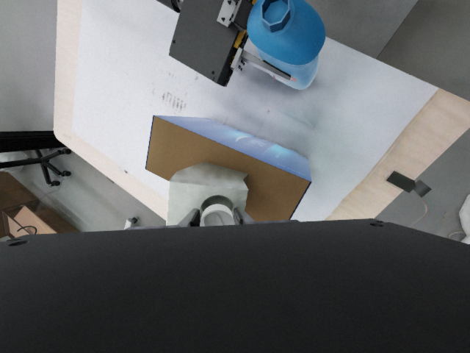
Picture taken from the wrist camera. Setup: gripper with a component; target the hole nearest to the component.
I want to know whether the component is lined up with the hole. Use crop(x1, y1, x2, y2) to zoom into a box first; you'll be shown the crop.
crop(180, 160, 280, 260)
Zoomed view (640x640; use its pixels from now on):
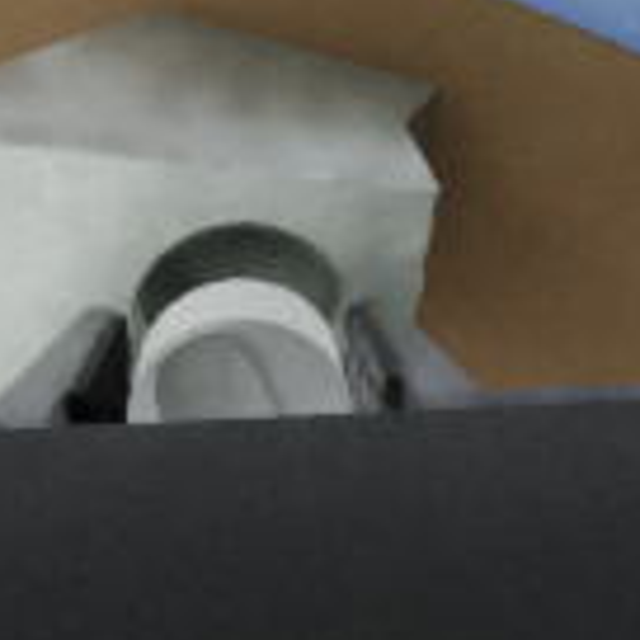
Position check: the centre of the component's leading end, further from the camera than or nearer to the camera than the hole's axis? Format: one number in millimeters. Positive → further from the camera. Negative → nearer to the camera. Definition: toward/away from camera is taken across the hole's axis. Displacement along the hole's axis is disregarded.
7.2
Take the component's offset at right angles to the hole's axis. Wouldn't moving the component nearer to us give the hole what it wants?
Yes
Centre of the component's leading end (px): (239, 373)
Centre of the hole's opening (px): (241, 326)
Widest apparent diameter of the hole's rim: 224 px
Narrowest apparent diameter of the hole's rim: 201 px
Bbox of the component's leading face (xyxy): [138, 279, 339, 463]
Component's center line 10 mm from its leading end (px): (240, 404)
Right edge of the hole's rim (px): (352, 320)
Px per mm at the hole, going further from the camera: 5.8
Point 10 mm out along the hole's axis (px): (243, 357)
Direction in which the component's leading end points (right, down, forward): [-0.10, -0.23, 0.97]
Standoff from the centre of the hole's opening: 1.7 mm
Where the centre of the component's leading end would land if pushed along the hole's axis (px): (239, 368)
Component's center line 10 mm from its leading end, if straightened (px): (240, 406)
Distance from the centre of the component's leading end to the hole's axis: 7.2 mm
